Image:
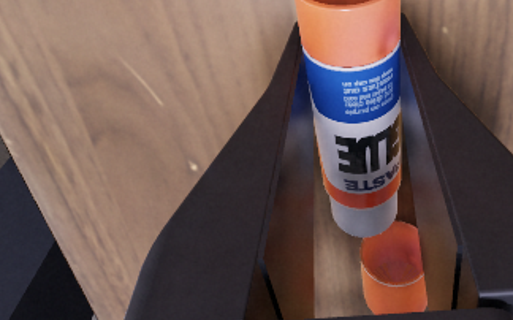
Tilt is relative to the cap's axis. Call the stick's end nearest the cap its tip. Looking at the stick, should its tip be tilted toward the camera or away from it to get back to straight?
toward
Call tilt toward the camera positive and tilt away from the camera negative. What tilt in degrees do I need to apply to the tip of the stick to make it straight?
+7.6°
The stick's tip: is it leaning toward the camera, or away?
away
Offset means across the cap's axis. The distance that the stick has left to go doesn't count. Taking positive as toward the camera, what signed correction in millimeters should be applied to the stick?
+1.9 mm
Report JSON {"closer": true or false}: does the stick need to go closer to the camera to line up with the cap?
{"closer": true}
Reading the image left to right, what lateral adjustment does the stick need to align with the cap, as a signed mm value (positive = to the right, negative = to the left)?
+10.6 mm
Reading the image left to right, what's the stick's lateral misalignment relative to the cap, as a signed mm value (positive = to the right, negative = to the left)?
-10.6 mm
